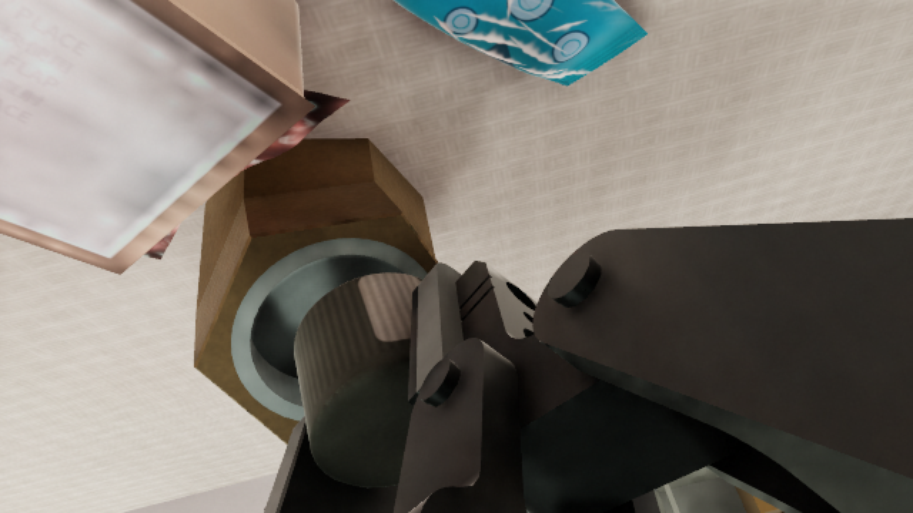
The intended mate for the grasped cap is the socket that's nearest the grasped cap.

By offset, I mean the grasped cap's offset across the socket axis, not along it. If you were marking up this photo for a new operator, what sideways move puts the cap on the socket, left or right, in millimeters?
Left, 6 mm
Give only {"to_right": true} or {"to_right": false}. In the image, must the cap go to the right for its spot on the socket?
{"to_right": false}
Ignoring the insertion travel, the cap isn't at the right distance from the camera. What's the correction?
Move it farther from the camera.
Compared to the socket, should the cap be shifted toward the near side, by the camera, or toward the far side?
Toward the far side, 1 mm.
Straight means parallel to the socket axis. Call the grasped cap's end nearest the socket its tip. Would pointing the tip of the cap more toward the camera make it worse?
Yes
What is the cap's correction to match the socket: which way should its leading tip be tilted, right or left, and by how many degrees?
Left, 4 degrees
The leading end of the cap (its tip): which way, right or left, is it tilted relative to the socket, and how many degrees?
Right, 4°
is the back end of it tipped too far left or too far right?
left
